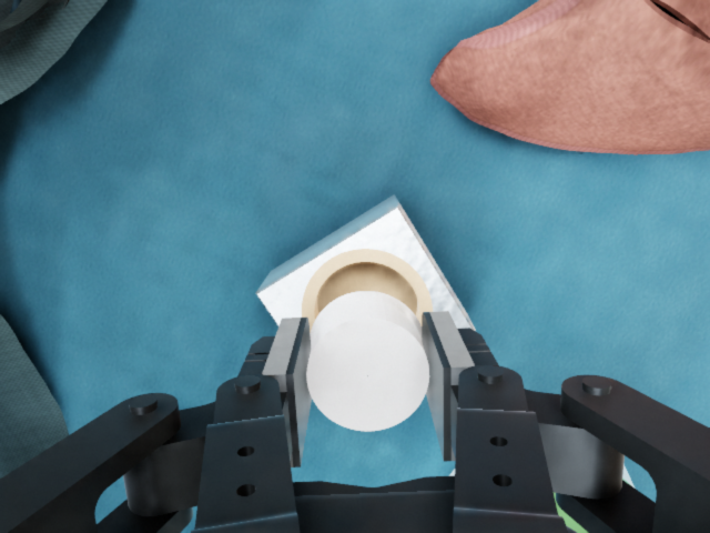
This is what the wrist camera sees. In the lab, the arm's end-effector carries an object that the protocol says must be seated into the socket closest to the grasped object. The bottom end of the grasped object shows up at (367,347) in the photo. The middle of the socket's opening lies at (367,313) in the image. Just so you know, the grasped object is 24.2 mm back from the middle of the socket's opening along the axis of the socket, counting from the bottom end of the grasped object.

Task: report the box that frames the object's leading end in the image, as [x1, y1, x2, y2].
[309, 290, 425, 402]
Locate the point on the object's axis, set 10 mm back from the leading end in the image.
(367,362)
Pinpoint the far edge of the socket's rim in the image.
(365,364)
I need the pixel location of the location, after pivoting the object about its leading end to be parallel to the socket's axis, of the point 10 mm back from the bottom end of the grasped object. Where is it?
(367,362)
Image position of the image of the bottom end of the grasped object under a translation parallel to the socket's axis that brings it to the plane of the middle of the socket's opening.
(367,319)
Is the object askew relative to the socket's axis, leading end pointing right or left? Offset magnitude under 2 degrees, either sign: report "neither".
neither
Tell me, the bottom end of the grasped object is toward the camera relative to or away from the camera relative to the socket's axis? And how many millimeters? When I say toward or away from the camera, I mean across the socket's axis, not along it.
away, 1.9 mm
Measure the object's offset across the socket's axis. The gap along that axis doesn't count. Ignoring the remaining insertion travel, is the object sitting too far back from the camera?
Yes.
